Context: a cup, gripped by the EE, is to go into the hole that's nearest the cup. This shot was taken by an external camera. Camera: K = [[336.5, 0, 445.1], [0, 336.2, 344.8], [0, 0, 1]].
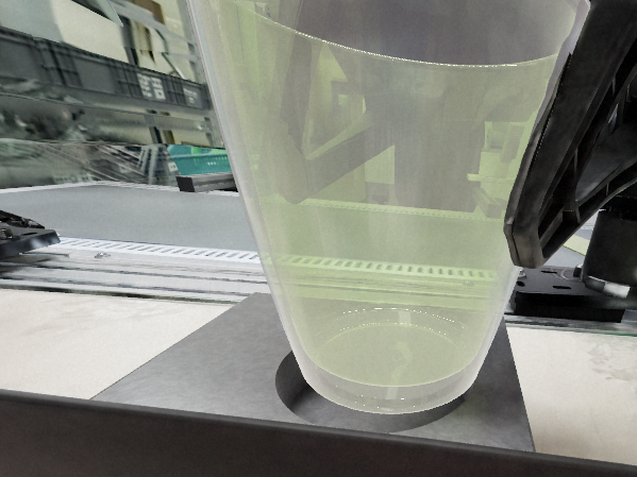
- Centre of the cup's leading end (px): (393, 359)
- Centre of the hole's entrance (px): (380, 365)
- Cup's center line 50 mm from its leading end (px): (398, 211)
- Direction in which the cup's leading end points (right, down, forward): [-0.11, 0.87, 0.49]
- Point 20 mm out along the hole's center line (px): (379, 315)
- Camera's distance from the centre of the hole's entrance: 12.6 cm
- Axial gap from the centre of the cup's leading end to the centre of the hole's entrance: 4 mm
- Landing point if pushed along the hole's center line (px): (393, 368)
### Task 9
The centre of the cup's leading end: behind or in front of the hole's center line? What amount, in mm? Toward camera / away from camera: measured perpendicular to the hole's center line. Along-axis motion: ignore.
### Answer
In front, 2 mm
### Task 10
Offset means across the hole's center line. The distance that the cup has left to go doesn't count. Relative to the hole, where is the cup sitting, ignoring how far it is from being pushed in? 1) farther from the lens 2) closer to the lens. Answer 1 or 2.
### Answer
2
